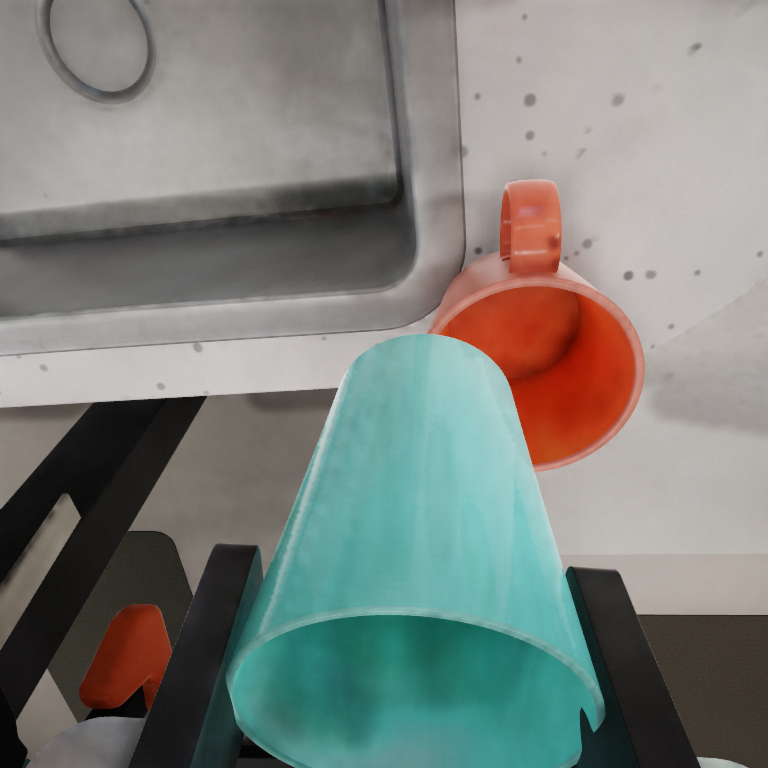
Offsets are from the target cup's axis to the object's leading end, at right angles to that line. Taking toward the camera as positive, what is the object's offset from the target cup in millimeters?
15 mm
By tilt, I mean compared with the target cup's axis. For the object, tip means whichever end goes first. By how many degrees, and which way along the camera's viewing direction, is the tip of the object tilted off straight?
6° toward the camera
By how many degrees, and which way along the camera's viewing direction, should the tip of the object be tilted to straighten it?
6° away from the camera
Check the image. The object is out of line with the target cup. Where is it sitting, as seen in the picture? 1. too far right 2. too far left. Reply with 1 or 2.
2
